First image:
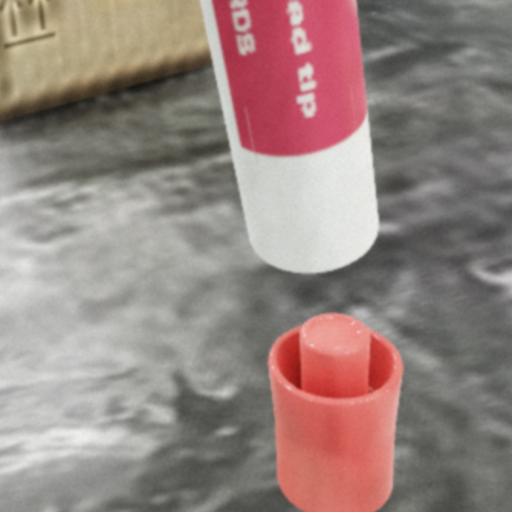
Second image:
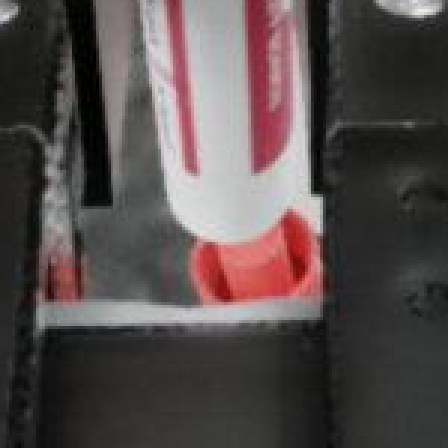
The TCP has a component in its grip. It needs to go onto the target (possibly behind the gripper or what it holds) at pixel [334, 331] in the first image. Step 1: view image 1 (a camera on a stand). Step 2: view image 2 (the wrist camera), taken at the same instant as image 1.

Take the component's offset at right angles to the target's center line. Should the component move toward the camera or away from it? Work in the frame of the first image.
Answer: away
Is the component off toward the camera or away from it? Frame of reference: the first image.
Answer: toward
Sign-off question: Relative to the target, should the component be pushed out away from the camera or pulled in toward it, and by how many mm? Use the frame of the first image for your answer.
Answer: Out away from the camera, 1.1 mm
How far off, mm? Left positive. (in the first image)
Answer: 2.8 mm
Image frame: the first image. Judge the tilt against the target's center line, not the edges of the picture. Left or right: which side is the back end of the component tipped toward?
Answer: Left
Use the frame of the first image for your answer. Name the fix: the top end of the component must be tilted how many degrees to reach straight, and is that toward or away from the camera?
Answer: 10 degrees away from the camera
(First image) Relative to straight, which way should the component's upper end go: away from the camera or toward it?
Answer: Its upper end should go away from the camera.
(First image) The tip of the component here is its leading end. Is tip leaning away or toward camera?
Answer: away
